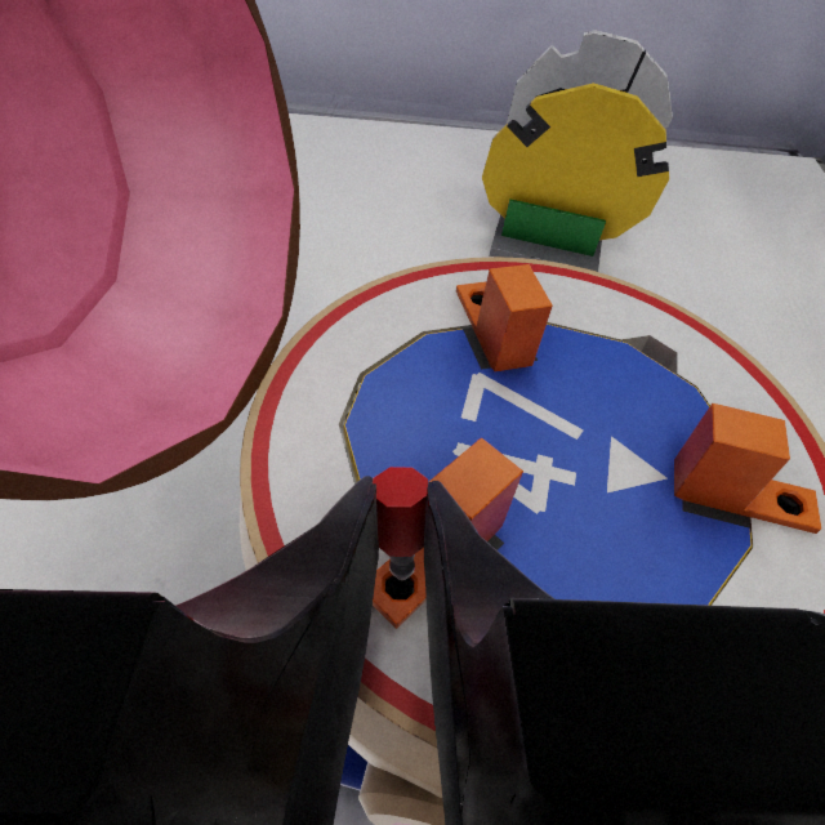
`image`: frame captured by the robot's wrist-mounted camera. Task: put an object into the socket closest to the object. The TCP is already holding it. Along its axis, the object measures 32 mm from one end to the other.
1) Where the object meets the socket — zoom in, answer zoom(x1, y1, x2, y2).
zoom(310, 470, 470, 630)
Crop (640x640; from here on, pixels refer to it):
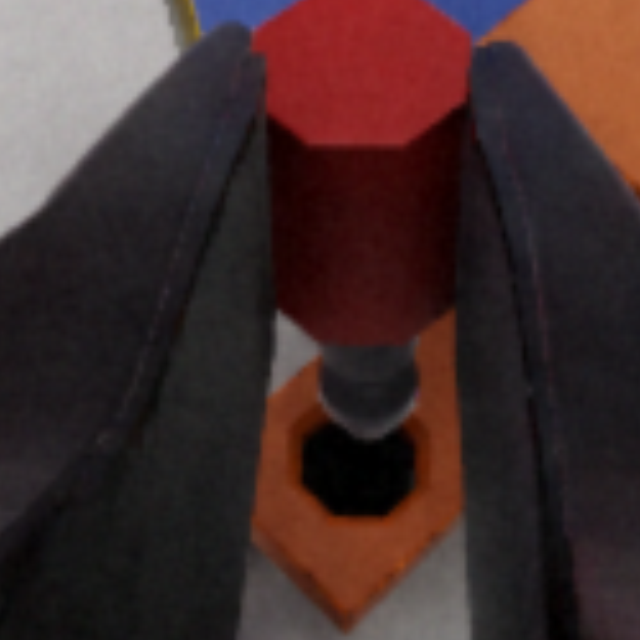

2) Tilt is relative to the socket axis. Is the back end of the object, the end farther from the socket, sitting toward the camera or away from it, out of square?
Away from it

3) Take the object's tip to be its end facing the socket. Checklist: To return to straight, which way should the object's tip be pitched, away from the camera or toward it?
The tip should be pitched 11° away from the camera.

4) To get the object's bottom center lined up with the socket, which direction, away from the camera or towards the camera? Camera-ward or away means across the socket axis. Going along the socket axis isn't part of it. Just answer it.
Away

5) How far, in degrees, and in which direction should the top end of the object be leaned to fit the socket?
7° to the right

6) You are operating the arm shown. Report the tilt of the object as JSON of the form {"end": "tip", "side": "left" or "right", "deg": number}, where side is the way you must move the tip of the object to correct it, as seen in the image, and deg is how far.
{"end": "tip", "side": "left", "deg": 7}

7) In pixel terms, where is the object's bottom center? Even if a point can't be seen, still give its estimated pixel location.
[370, 425]

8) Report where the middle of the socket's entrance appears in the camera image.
[359, 456]

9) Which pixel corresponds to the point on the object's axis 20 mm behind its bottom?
[363, 205]

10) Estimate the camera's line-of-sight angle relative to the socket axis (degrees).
25

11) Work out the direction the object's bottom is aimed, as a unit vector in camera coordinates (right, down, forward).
[0.01, 0.77, 0.64]

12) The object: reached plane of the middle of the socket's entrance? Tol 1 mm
No

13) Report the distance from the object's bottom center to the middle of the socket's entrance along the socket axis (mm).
9

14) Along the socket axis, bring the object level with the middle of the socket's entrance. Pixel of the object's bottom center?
[359, 489]

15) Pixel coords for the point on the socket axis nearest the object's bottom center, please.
[370, 391]

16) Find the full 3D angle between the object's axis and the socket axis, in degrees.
13
